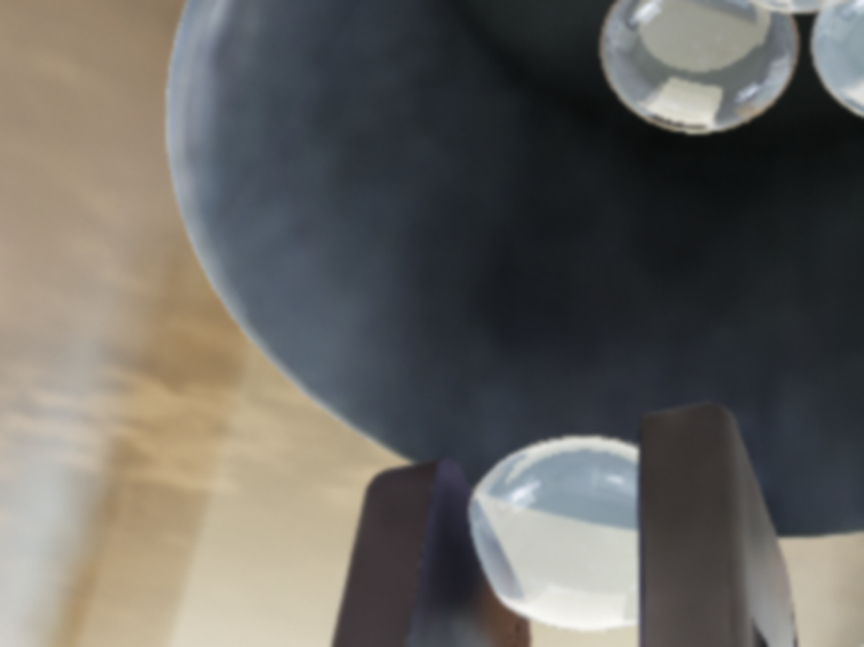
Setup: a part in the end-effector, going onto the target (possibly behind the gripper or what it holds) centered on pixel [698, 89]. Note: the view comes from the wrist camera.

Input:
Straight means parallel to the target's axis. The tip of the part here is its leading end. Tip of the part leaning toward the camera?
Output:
No
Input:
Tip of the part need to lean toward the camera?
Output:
Yes
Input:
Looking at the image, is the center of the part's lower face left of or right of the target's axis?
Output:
Left
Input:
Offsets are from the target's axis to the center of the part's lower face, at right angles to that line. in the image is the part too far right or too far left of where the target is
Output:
too far left
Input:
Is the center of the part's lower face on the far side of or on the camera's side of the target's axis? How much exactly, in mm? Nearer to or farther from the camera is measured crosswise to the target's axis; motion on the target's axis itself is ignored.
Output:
7.5 mm to the far side
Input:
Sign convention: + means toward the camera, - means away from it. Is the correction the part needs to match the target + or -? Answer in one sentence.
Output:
The correction is +.
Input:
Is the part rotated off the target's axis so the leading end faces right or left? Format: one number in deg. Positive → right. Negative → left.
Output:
-1.1
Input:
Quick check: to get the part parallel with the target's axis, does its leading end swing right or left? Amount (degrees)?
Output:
1.1 degrees right
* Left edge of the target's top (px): (637, 87)
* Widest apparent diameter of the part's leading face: 223 px
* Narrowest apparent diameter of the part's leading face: 152 px
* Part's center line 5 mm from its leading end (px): (585, 550)
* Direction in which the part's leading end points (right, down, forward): [0.03, -0.63, 0.78]
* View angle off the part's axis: 47.4 degrees
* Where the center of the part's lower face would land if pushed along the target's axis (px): (611, 142)
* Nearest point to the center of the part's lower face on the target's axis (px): (694, 457)
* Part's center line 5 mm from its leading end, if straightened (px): (584, 558)
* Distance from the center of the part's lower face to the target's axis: 11.1 mm
